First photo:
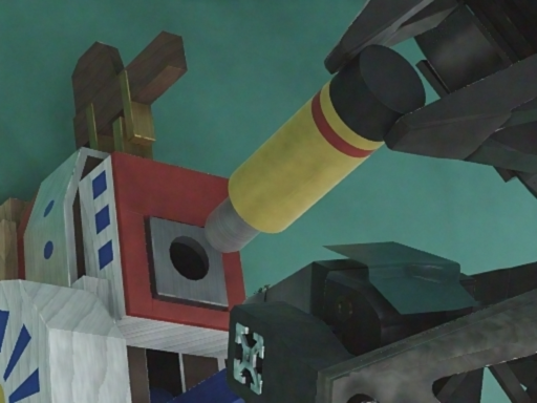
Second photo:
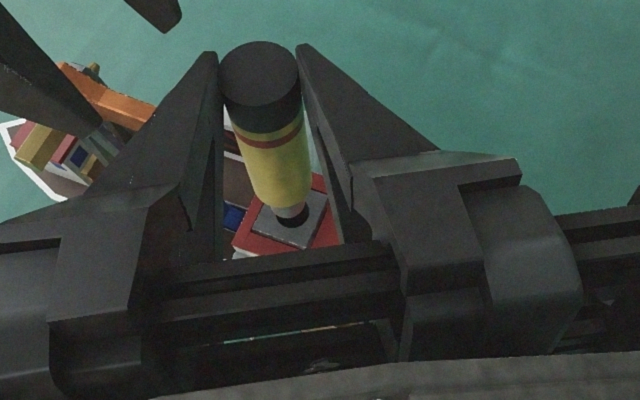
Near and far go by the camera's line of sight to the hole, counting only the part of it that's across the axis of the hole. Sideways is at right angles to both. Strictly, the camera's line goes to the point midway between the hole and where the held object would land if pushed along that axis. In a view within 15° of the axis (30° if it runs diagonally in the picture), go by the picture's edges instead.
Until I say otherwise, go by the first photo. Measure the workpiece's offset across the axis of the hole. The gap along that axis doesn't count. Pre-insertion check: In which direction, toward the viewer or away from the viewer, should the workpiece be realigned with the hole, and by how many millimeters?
Toward the viewer, 2.8 mm
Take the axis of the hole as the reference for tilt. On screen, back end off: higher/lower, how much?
Higher, 5°
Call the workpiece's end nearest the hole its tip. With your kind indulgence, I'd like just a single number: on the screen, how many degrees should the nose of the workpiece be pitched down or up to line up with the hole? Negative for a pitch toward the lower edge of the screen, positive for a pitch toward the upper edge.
+5°
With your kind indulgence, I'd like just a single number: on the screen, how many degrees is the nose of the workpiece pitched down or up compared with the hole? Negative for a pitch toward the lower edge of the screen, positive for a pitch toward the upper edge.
-5°
